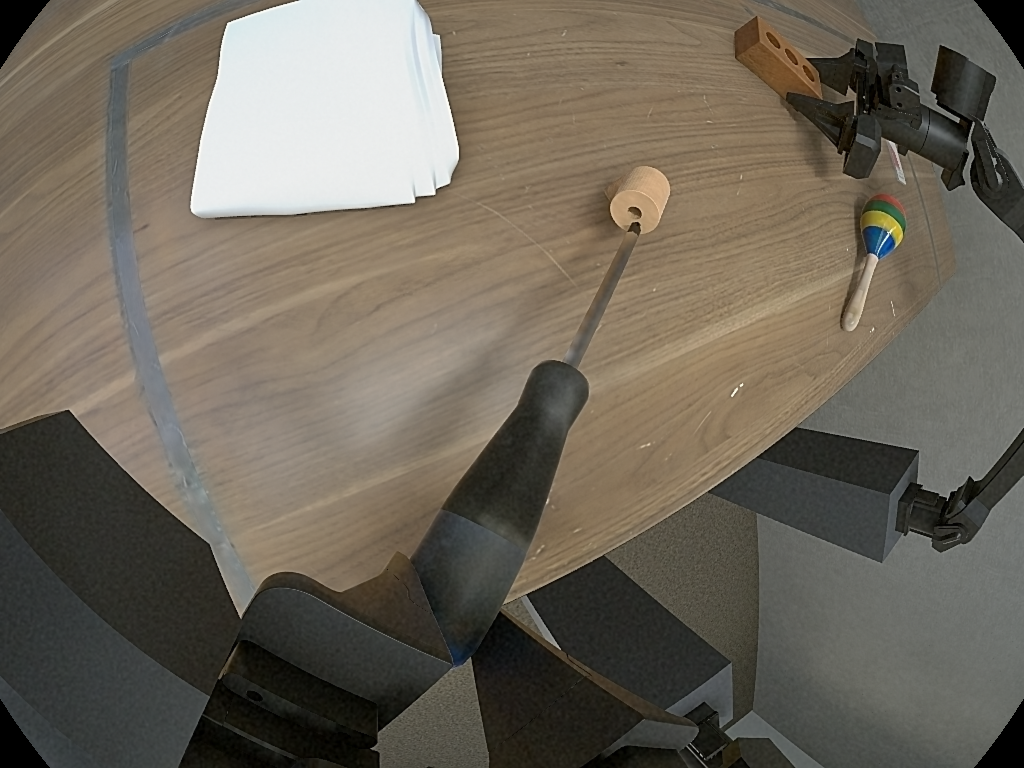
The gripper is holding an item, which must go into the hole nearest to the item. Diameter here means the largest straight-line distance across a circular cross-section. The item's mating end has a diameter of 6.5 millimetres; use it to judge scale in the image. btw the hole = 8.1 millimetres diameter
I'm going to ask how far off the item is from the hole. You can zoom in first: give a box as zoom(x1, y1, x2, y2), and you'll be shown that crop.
zoom(600, 160, 700, 260)
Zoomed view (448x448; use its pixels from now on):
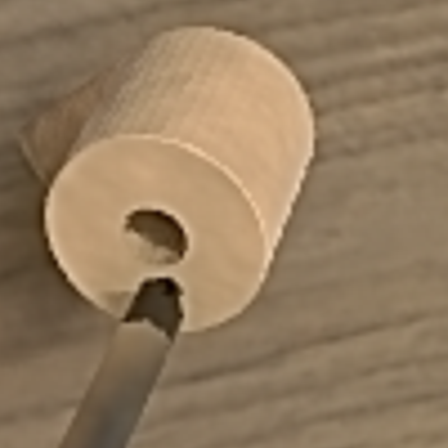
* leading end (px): [169, 284]
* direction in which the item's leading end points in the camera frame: [0.44, -0.77, 0.46]

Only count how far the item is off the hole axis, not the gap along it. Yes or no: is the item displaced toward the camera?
No

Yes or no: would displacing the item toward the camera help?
Yes
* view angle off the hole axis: 34 deg
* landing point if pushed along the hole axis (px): [171, 280]
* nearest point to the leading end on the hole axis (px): [152, 241]
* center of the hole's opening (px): [154, 237]
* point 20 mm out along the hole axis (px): [111, 324]
